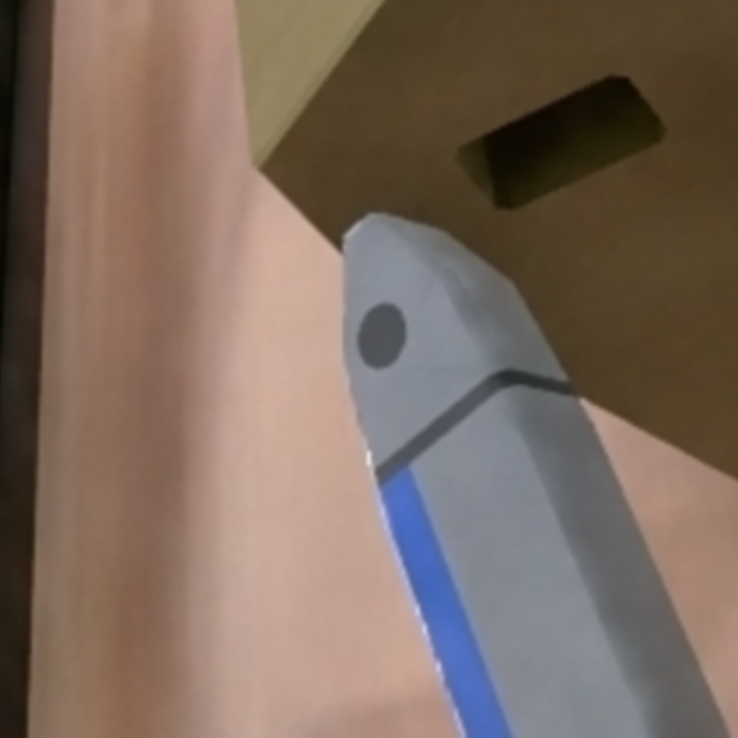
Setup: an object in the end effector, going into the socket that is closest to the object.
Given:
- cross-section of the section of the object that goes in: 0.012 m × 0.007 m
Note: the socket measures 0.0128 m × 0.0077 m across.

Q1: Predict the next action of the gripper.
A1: Tilt the object's tail end 10.8° left and 8.7° towards the camera, pivoting on its leading end. Twist it 17.8° clockwise, as seen from its tail end. Shift the object 12 mm right and 4 mm away from the camera. Then slide it straight in.
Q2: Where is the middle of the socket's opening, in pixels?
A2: x=560, y=144
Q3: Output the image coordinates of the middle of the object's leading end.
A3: x=390, y=230
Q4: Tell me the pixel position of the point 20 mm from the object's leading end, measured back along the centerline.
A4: x=502, y=507
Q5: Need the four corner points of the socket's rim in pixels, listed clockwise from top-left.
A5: x=447, y=152, x=622, y=69, x=673, y=136, x=502, y=215
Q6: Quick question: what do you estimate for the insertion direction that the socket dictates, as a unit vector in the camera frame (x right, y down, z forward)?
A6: [-0.11, -0.72, 0.69]
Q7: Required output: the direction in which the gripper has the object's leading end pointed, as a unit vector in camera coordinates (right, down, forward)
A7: [-0.31, -0.76, 0.57]
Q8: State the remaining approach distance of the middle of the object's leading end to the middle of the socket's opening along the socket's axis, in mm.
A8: 8 mm
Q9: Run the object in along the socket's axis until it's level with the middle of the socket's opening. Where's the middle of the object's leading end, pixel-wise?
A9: x=376, y=138
